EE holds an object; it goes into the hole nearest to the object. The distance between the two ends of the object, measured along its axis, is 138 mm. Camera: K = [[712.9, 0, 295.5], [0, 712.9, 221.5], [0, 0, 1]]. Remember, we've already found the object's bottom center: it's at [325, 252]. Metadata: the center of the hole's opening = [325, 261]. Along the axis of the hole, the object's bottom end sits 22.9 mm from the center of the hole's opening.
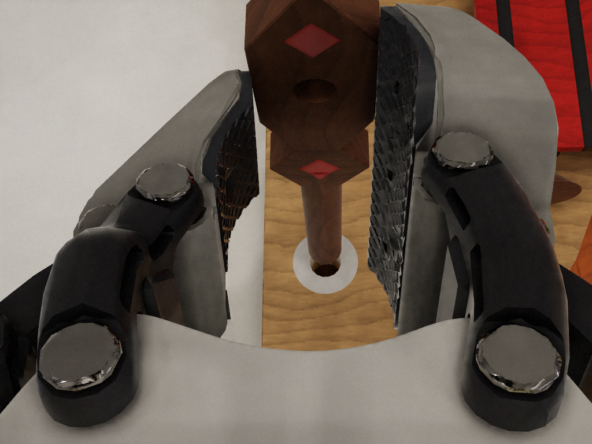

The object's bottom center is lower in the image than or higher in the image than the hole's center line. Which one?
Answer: Lower
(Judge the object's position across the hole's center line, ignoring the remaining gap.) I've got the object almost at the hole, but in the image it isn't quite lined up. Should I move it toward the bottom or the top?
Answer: top
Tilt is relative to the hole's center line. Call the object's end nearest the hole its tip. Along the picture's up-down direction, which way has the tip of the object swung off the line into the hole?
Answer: Downward
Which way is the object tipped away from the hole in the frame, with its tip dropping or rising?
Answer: dropping
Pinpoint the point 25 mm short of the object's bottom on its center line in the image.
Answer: [323, 225]
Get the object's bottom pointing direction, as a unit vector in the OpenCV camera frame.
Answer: [0.06, 0.37, 0.93]
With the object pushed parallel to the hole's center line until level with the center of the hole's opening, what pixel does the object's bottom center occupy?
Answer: [326, 269]
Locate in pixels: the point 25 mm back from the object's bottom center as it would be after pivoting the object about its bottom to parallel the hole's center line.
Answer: [323, 229]
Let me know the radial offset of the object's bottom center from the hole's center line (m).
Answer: 0.0029
